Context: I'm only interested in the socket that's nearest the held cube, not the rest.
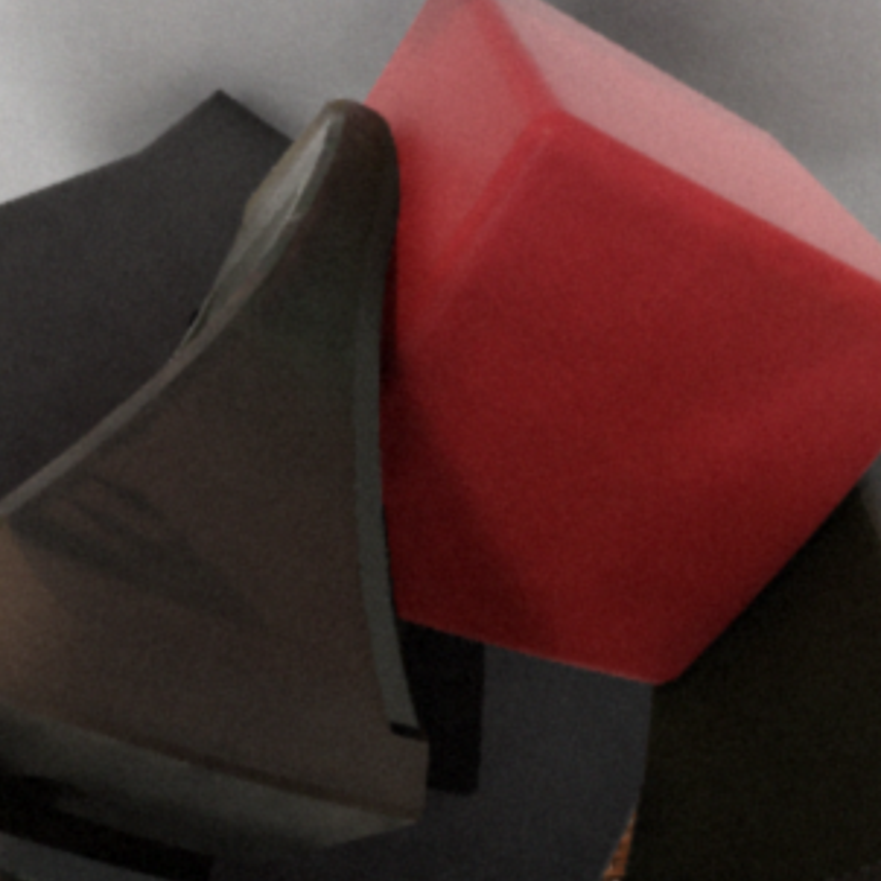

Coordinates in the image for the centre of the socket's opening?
(327, 553)

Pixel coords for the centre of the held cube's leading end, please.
(439, 485)

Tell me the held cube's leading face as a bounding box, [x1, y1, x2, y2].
[232, 285, 667, 695]

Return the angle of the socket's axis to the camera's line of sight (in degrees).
42

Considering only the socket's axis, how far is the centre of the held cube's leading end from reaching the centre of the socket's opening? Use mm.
19 mm

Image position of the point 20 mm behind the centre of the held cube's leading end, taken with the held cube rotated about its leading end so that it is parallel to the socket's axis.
(565, 407)

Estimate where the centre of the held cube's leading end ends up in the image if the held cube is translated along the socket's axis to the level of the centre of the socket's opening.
(337, 543)

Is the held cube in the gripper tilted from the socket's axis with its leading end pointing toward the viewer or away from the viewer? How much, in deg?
8 deg toward

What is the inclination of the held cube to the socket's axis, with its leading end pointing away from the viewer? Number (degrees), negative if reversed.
-8

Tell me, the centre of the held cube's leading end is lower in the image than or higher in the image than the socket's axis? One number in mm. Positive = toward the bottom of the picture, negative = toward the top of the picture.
-1

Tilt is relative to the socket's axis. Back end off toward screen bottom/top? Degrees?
Toward screen top, 17°

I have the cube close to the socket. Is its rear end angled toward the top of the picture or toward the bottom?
Top

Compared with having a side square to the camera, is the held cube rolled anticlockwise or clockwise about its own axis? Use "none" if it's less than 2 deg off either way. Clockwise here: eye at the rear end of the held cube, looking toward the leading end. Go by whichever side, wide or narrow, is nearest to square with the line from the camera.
anticlockwise

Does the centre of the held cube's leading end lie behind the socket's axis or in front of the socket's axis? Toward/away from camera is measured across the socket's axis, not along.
behind
